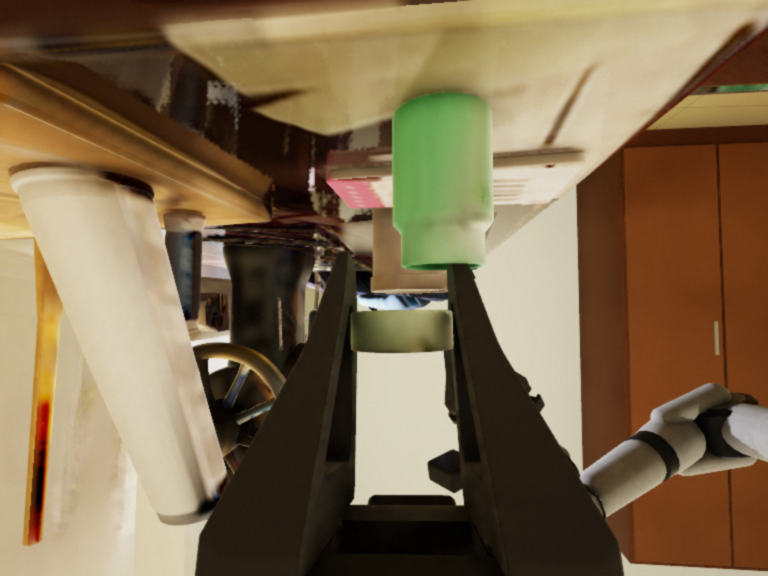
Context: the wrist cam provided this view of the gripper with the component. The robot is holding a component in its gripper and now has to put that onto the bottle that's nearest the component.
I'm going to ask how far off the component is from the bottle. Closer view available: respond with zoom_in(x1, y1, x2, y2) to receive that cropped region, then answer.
zoom_in(280, 190, 550, 460)
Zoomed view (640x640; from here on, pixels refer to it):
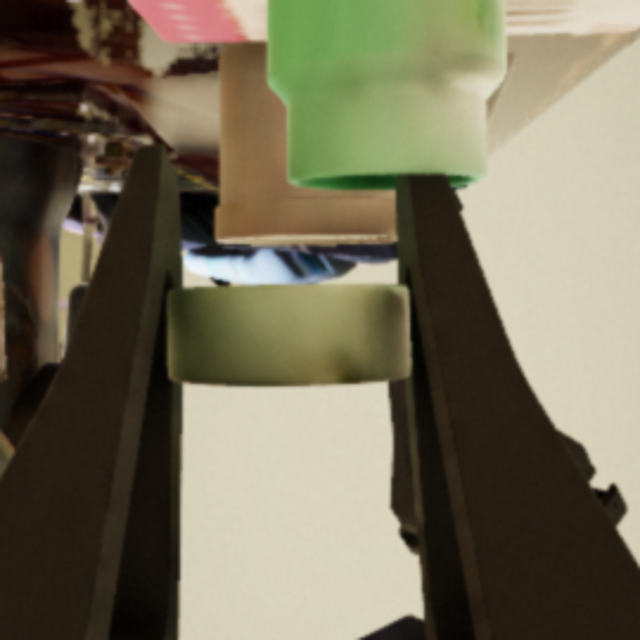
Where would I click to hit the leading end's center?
(287, 287)
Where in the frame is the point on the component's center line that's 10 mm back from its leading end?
(289, 369)
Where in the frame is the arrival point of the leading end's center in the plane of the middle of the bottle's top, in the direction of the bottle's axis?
(286, 180)
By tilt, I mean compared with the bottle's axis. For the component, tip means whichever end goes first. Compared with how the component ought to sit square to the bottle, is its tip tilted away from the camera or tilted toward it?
Away from the camera
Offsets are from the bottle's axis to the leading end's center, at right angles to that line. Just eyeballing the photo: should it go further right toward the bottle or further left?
It should go further right.
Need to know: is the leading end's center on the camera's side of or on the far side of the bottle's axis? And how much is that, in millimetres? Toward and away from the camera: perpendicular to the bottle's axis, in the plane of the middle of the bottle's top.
Unclear from this view: somewhere between 8 mm to the camera's side and 5 mm to the far side. A closer look or another angle would help.
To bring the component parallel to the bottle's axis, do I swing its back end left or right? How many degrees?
left, 1°
